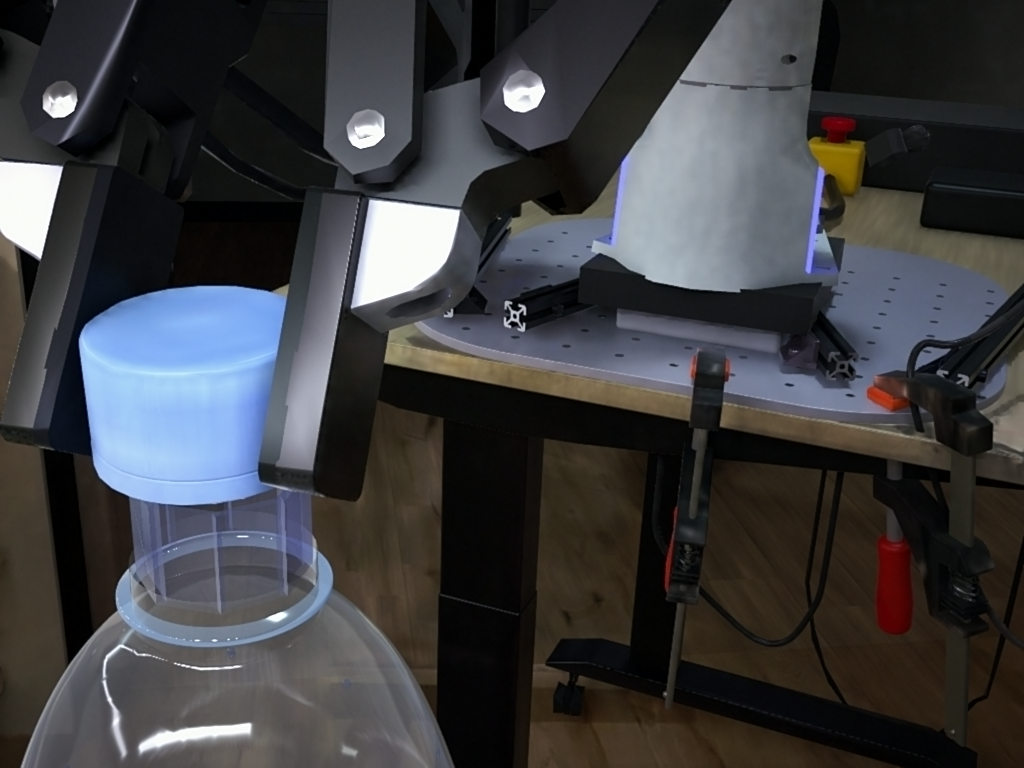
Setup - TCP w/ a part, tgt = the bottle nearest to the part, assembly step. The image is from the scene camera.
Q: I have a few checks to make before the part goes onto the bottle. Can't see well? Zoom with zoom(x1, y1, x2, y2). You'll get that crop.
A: zoom(0, 240, 400, 640)
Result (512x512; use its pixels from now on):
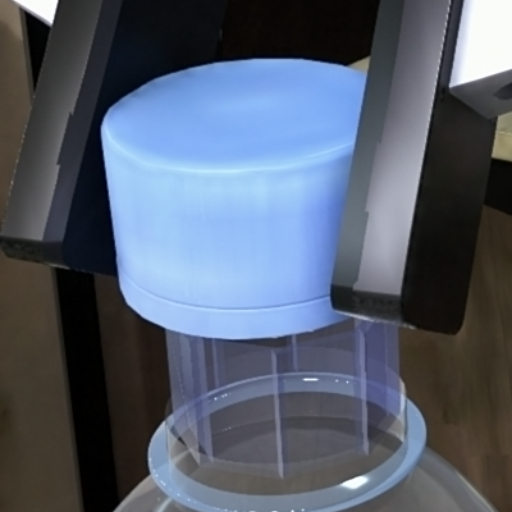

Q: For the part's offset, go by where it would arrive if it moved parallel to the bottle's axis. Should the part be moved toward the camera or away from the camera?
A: away from the camera

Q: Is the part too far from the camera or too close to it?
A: Too close to the camera, by 1.8 mm.

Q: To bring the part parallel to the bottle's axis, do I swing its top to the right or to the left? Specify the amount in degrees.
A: Right, 2°

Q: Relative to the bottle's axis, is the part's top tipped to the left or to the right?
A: Left

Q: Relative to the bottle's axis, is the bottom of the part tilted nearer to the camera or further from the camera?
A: Further

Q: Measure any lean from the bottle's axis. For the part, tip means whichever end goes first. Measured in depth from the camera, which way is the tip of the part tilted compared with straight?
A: Away from the camera
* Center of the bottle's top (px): (282, 301)
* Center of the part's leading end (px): (268, 266)
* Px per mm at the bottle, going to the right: 9.4
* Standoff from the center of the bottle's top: 5.2 mm
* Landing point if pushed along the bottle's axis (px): (271, 309)
